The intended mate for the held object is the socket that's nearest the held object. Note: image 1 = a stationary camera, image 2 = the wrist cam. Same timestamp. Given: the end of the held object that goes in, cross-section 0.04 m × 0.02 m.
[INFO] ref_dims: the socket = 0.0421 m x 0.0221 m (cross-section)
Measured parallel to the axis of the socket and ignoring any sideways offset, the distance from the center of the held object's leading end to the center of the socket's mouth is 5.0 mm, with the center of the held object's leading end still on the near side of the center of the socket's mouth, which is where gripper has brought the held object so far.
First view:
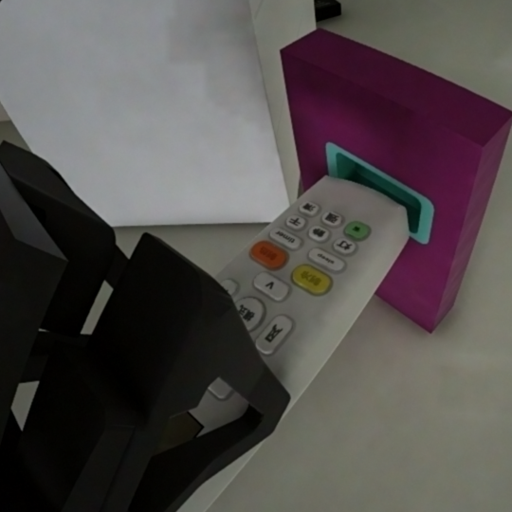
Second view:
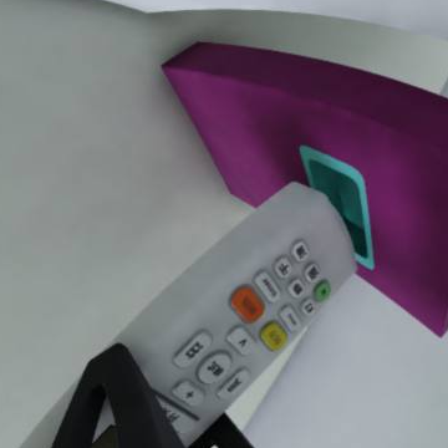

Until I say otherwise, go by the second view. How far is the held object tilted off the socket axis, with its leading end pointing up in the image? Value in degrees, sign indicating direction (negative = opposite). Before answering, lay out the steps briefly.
Leading end at (332, 221)
50 mm back along its center line: (232, 318)
If it were straight, that would be at (229, 315)
The difference has a component of 4.1 px down in the image
At about 2.97 px/mm, that's 4.1 / 2.97 = 1.4 mm
Its back end leans asin(1.4 / 50) = 2° that way, so its leading end points up in the image
=> 2
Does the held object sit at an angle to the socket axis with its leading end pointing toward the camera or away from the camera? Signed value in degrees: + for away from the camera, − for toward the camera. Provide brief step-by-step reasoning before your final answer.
If it were straight, the held object would be seen about 65° from end-on
It's seen about 69° from end-on
Its back end leans 69 - 65 = 4° away from the camera, so its leading end points toward the camera
=> -4
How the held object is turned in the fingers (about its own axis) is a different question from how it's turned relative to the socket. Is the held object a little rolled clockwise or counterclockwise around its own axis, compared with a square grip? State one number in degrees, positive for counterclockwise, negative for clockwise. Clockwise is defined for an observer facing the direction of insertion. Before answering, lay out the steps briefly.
Across its leading end, its midline runs from (314, 213) to (351, 231)
Square in the fingers, that would run from (314, 213) to (350, 231)
So it's rolled about 1° clockwise
=> -1
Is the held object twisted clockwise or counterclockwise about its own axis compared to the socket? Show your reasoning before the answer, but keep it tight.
Across its leading end, its midline runs from (314, 213) to (351, 231)
Matched to the socket, that would run from (313, 210) to (352, 234)
So it's rolled about 9° counterclockwise
=> Counterclockwise
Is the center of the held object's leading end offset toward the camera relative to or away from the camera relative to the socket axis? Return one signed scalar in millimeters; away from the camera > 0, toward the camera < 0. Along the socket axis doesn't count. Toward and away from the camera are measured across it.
0.9
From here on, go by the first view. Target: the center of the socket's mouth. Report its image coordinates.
(376, 192)
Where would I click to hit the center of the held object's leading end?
(370, 201)
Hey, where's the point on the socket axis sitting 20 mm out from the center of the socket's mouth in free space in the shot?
(343, 224)
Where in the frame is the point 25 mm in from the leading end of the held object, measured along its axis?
(330, 246)
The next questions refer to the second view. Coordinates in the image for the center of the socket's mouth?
(340, 211)
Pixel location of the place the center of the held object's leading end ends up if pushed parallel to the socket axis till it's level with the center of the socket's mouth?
(341, 213)
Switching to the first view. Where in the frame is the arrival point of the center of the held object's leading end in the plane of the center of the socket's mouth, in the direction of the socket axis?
(378, 194)
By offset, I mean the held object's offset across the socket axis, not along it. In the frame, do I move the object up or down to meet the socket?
up
